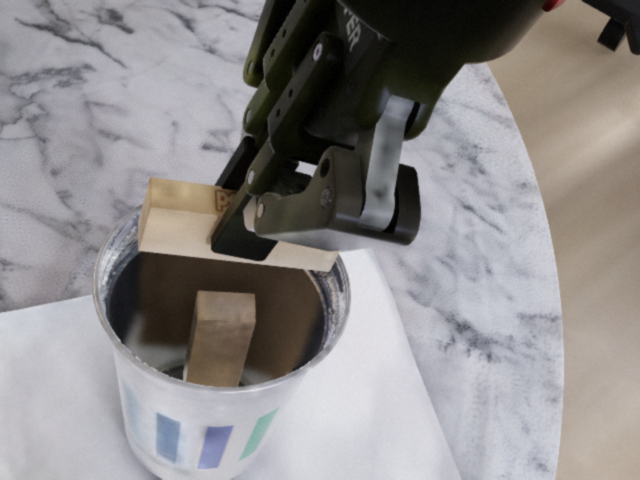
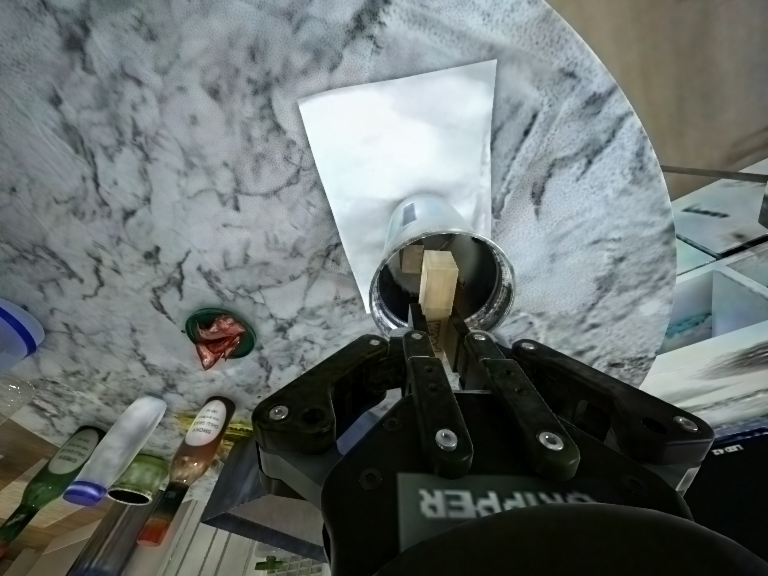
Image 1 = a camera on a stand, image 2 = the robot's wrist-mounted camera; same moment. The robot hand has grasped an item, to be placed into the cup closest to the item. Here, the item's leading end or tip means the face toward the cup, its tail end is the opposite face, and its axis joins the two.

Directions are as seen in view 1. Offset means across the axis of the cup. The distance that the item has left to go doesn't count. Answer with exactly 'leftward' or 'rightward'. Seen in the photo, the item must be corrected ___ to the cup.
leftward
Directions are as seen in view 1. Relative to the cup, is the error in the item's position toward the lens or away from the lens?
Away from the lens
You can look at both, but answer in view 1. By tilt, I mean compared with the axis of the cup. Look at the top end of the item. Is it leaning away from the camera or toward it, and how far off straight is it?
Away from the camera, 3 degrees
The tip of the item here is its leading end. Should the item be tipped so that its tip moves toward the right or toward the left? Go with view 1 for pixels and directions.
Its tip should move toward the right.
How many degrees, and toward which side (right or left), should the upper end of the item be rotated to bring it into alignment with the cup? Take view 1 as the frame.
6° to the left
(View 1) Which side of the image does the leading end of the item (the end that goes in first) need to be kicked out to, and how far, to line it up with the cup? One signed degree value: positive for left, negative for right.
-6°
